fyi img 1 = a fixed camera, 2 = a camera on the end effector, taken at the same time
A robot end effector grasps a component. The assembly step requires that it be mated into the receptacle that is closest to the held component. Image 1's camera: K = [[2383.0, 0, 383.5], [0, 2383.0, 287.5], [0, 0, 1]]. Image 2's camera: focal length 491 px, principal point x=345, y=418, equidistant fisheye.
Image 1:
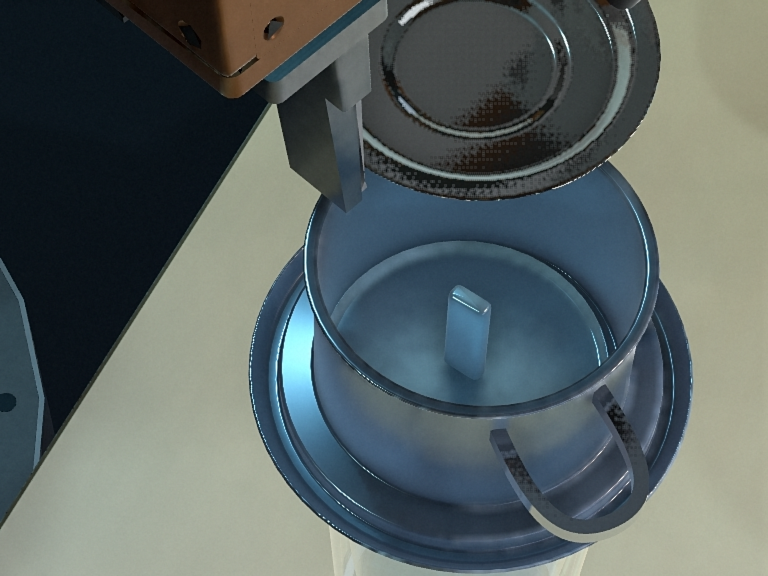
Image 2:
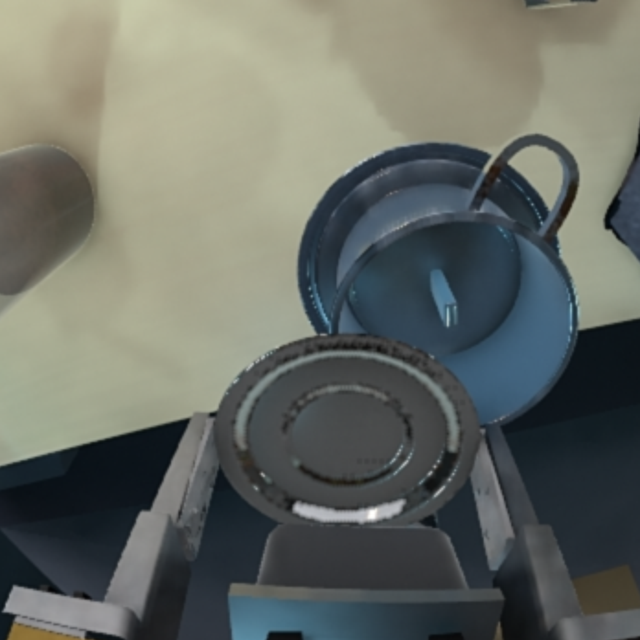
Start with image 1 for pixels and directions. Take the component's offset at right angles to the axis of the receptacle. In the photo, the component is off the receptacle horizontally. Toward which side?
The left side
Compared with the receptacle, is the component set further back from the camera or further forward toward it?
Further back
